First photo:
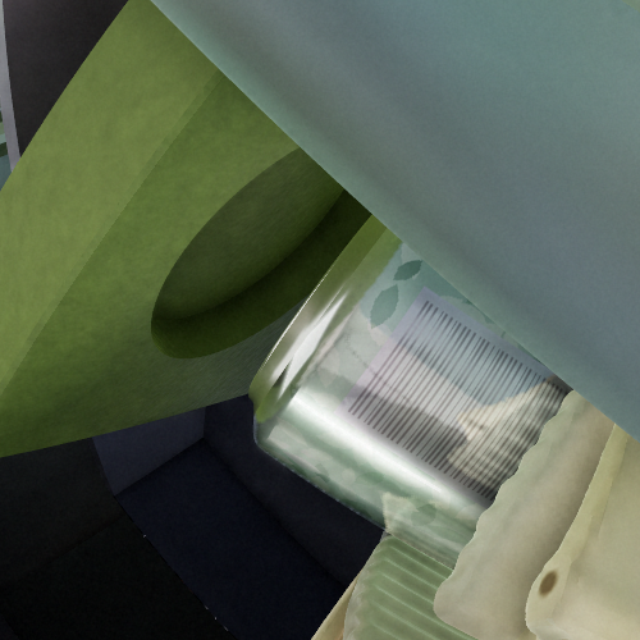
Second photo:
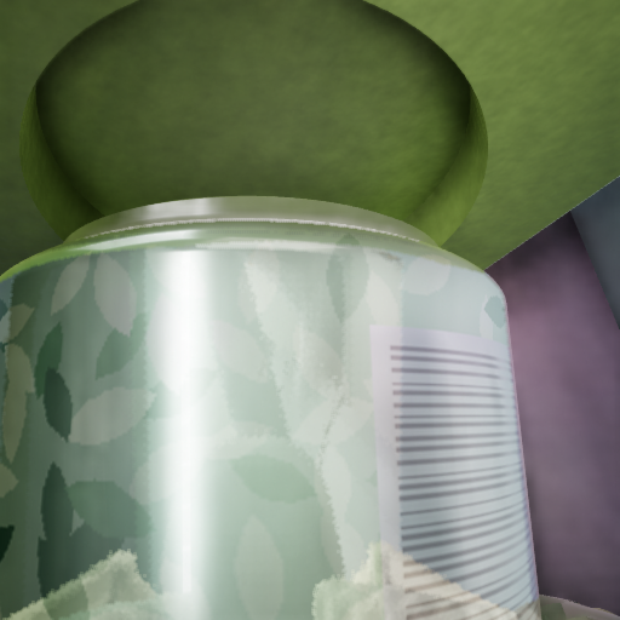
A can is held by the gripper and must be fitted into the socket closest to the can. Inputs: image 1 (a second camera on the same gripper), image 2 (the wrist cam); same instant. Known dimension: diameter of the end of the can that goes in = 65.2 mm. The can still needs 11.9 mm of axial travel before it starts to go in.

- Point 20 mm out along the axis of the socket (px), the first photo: [351, 319]
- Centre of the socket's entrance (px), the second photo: [264, 205]
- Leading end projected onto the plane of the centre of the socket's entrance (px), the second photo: [255, 205]

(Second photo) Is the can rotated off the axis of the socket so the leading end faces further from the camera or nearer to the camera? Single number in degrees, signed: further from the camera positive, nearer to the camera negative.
-16
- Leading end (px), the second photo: [257, 270]
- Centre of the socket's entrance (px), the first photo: [285, 250]
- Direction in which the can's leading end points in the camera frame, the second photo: [-0.03, -0.97, 0.22]
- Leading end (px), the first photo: [321, 294]
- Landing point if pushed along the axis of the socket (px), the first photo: [283, 254]
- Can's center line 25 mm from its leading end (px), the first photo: [422, 365]
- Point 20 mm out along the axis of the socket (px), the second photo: [267, 320]
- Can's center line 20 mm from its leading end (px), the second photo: [257, 413]

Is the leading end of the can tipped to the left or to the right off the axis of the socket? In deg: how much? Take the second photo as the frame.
Right, 1°
